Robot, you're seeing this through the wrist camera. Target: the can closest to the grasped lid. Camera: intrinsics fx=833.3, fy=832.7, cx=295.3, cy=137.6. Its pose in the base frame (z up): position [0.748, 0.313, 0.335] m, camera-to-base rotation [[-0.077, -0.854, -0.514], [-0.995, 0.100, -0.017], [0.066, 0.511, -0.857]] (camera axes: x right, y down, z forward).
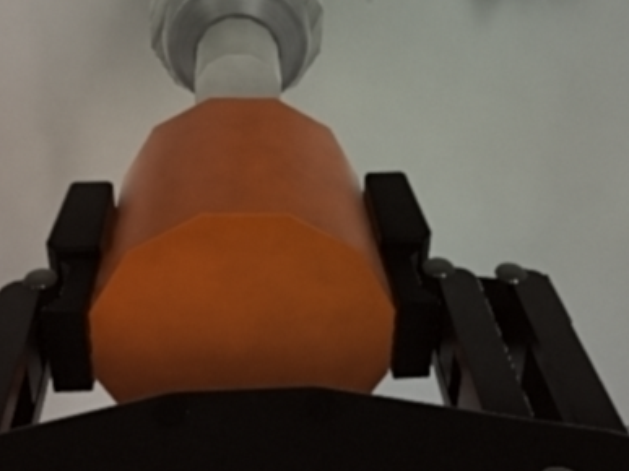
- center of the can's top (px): (238, 94)
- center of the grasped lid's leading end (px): (241, 203)
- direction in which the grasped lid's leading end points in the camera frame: [-0.06, -0.42, 0.90]
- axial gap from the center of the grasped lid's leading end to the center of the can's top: 30 mm
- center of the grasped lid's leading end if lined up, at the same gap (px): (239, 172)
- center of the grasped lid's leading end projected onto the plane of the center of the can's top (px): (240, 121)

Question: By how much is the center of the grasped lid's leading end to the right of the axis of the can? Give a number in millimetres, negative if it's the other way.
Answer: 0

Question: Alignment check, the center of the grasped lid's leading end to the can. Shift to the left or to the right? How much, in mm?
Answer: 0 mm

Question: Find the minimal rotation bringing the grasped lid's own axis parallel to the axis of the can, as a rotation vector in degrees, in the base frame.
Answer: [0, -6, 0]

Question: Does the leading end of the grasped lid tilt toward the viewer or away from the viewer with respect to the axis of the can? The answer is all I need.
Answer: away

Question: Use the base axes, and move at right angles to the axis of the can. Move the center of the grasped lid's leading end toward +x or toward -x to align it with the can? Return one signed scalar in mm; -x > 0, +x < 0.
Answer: -7

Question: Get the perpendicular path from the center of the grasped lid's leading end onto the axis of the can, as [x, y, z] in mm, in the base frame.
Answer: [6.7, -0.2, 0.0]

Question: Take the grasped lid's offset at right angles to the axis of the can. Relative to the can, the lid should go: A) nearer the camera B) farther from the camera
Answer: A
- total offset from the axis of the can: 7 mm
